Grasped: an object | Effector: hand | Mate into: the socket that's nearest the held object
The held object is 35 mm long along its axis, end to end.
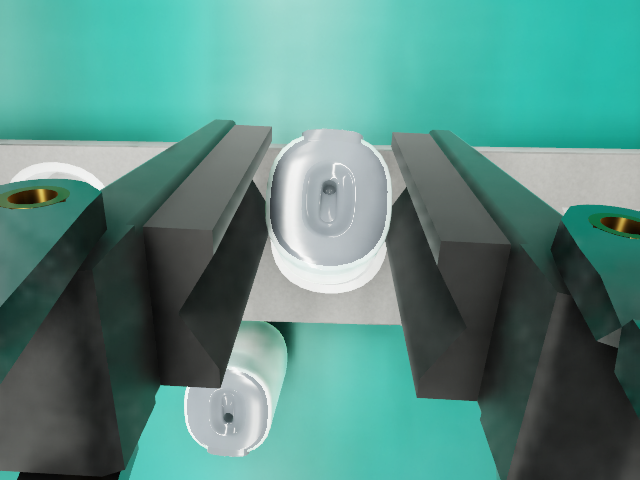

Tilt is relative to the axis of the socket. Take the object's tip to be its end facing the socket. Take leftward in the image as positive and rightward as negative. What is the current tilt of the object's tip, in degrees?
2°
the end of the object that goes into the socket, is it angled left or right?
left
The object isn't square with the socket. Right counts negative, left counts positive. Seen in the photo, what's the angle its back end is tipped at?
-2°
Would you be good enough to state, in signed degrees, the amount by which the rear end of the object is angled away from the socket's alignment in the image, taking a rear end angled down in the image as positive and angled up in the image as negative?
-22°
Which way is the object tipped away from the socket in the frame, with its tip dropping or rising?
dropping
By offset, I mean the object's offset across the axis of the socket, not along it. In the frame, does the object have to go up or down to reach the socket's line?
It has to go down in the frame.
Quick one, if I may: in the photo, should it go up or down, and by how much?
Down, 2 mm
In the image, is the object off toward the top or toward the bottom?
Top
